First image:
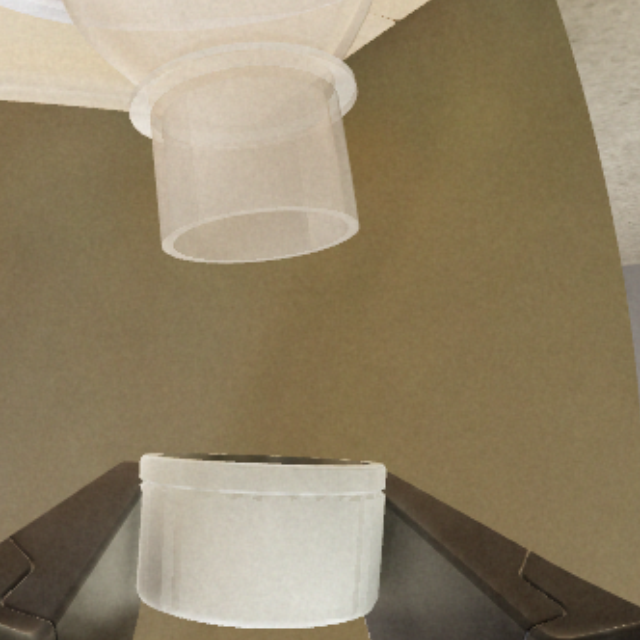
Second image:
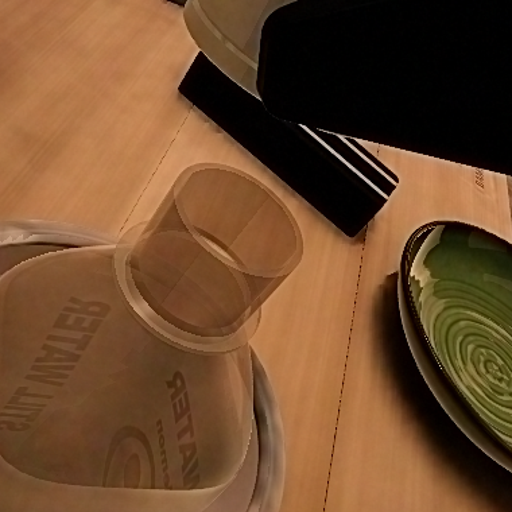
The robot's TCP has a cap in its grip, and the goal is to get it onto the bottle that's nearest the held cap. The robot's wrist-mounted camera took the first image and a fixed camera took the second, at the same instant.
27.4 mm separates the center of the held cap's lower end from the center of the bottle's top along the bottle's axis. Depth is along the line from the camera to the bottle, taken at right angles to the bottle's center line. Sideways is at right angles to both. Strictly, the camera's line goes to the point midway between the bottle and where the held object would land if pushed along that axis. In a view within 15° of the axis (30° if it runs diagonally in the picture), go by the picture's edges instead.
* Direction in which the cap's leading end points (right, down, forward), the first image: [0.04, -1.00, 0.03]
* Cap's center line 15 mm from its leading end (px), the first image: [258, 570]
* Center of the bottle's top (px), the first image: [260, 238]
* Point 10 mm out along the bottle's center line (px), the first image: [269, 316]
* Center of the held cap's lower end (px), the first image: [263, 459]
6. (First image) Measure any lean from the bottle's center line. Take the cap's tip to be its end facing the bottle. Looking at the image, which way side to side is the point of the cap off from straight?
Right
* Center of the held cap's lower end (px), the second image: [289, 66]
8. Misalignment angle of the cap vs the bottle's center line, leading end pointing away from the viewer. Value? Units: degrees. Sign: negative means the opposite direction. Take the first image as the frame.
-1
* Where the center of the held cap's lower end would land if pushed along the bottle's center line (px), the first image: [243, 256]
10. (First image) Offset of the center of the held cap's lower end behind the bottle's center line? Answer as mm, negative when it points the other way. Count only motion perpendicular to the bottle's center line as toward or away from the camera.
8
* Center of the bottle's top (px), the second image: [241, 217]
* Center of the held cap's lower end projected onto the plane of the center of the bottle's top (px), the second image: [196, 198]
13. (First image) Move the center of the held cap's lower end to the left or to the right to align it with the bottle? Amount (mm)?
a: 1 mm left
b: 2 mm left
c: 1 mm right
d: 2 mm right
d
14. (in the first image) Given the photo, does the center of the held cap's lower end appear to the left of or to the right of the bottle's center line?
Left
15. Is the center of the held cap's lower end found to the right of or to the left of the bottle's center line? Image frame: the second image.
Left
